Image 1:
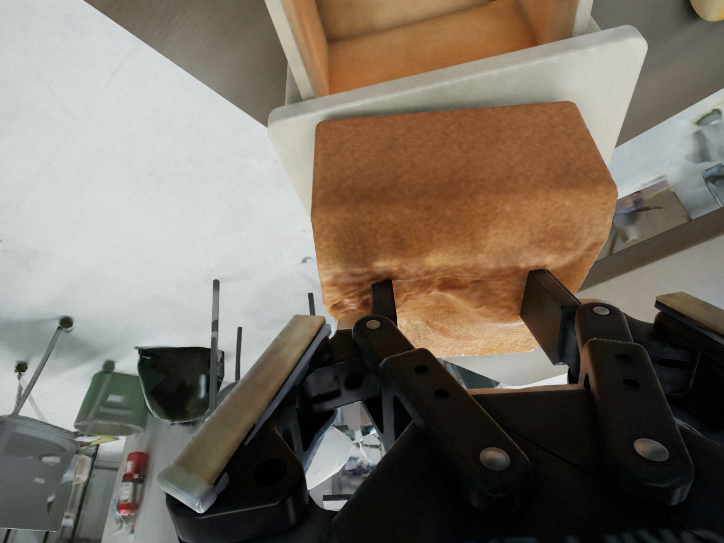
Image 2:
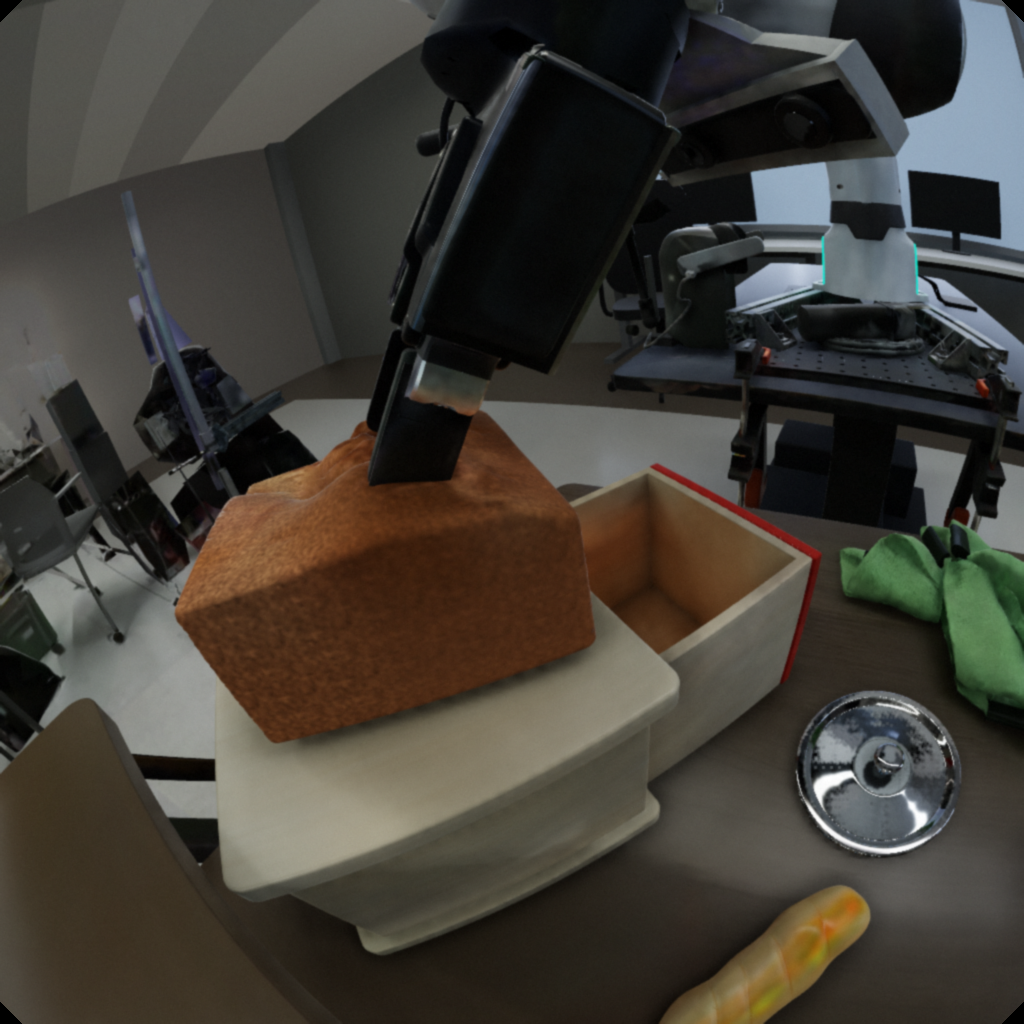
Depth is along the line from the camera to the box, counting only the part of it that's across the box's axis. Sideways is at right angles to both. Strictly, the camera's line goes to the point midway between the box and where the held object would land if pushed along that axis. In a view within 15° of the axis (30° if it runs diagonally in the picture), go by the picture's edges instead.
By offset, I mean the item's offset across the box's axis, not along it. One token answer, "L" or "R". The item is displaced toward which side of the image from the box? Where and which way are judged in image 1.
L
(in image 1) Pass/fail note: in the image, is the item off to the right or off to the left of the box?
Off to the left
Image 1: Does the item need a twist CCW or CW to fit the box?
It needs a 9° twist CCW.
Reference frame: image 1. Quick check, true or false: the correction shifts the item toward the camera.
False
